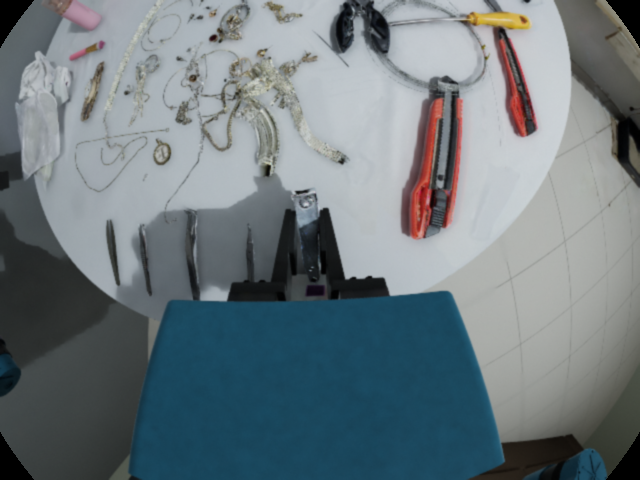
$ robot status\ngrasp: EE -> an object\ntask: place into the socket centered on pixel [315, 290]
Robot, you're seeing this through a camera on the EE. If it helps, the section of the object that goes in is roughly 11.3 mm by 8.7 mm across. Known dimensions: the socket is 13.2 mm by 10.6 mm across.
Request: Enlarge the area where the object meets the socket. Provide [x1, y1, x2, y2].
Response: [260, 220, 360, 320]
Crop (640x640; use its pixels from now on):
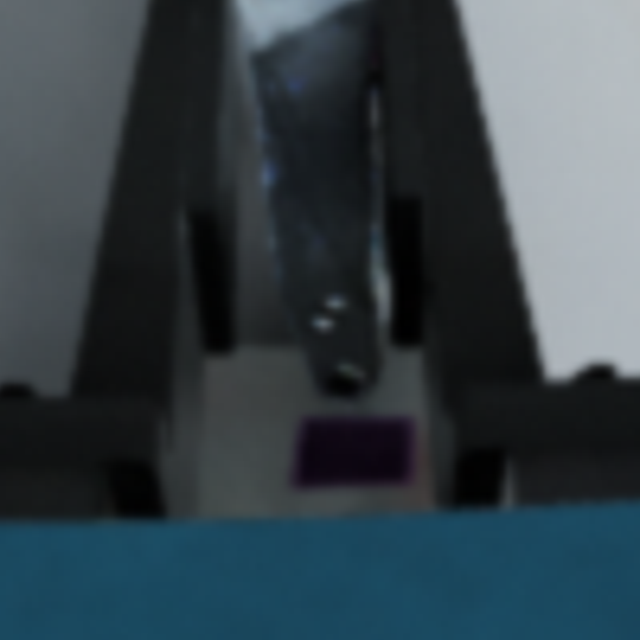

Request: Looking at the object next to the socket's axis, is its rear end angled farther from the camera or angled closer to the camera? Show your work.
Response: If it were straight, the object would be seen about 44° from end-on
It's seen about 51° from end-on
Its rear end leans 51 - 44 = 7° farther from the camera, so its leading end points closer to the camera
So: Farther

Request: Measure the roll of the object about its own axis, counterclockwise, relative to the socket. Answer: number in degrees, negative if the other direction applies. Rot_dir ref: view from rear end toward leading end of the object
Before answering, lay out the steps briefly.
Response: Across its leading end, its midline runs from (320, 393) to (369, 390)
Matched to the socket, that would run from (321, 391) to (369, 391)
So it's rolled about 6° counterclockwise
So: 6

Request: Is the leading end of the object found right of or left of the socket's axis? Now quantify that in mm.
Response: Left, 0.3 mm

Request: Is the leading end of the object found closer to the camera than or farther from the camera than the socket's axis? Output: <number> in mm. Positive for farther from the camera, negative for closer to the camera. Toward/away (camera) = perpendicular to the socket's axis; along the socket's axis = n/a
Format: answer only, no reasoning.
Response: 9.6

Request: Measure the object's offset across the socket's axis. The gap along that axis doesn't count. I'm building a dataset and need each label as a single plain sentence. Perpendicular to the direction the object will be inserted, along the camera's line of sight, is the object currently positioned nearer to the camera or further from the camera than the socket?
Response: It is positioned further from the camera.

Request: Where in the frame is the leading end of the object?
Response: (345, 391)

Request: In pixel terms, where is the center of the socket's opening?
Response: (354, 452)

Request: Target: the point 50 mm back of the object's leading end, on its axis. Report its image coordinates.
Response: (312, 35)

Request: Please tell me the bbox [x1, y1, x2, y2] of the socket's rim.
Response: [297, 420, 410, 485]

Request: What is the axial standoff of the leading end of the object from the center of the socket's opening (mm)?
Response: 1.0 mm

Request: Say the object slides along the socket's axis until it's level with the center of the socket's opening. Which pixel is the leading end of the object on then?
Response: (345, 397)

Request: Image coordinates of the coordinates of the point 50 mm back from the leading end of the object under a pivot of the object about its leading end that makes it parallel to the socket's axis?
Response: (308, 66)
